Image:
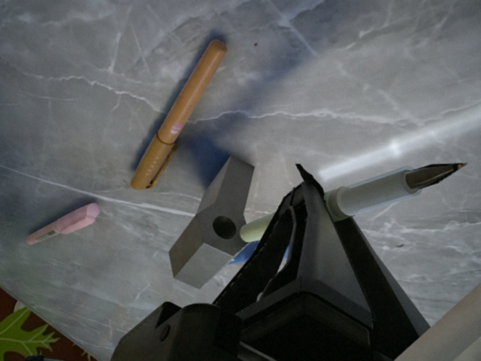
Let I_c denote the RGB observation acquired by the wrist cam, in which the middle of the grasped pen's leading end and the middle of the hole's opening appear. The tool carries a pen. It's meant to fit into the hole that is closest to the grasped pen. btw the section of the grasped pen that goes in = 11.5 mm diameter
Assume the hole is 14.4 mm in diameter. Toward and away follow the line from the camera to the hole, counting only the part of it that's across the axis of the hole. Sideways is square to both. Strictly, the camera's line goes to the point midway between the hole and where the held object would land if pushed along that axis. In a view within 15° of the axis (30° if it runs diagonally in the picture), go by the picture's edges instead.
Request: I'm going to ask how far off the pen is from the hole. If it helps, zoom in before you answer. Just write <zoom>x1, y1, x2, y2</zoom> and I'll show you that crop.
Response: <zoom>190, 190, 290, 290</zoom>
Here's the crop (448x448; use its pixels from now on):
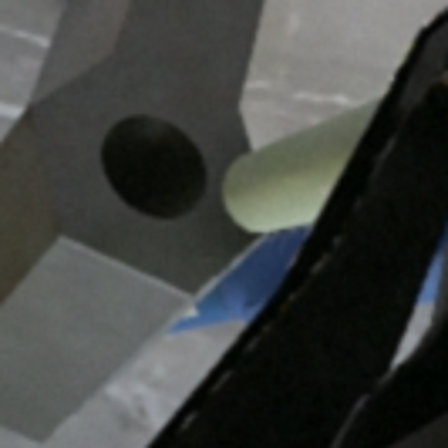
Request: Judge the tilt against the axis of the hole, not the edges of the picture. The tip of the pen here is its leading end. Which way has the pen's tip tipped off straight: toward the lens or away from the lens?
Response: Away from the lens, by 15.0°.
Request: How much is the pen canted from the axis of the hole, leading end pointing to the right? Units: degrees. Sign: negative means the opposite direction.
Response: -12.4
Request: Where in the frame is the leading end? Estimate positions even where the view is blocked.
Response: (252, 194)
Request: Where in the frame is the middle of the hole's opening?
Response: (154, 166)
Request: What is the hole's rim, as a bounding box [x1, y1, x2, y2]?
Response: [101, 115, 206, 218]
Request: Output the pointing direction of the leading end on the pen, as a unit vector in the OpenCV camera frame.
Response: [-0.45, 0.26, 0.85]
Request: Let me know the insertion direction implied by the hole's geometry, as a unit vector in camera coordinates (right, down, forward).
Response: [-0.45, 0.56, 0.70]
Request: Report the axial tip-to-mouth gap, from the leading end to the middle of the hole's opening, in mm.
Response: 5.0 mm
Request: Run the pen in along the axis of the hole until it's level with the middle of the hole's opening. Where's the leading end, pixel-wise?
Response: (233, 213)
